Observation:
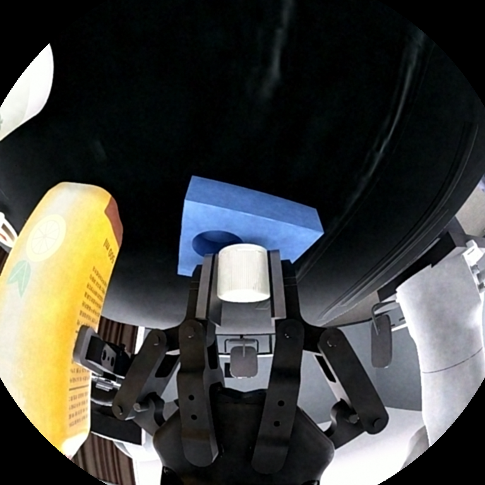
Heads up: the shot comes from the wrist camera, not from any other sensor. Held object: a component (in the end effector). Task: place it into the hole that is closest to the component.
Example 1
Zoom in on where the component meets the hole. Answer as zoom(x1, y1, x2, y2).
zoom(160, 150, 360, 350)
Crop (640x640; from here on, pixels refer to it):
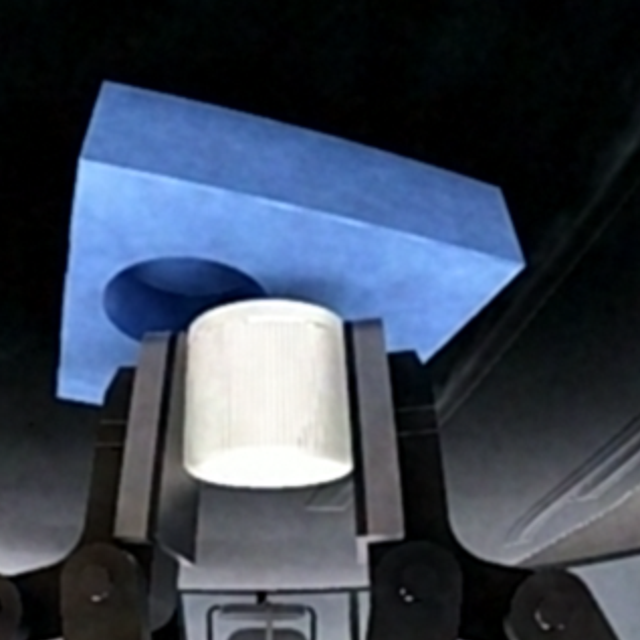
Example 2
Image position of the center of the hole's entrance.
x=186, y=310
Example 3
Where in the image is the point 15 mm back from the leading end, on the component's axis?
x=269, y=414
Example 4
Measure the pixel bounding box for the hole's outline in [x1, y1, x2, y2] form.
[102, 256, 271, 353]
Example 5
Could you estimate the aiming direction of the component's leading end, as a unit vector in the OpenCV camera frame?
[-0.01, -0.88, 0.47]
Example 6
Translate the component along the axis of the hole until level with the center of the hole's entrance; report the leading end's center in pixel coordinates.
x=268, y=311
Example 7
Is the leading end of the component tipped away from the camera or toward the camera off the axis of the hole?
Toward
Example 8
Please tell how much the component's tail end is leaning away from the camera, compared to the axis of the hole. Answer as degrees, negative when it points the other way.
7
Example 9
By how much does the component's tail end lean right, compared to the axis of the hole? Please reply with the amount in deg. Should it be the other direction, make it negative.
1
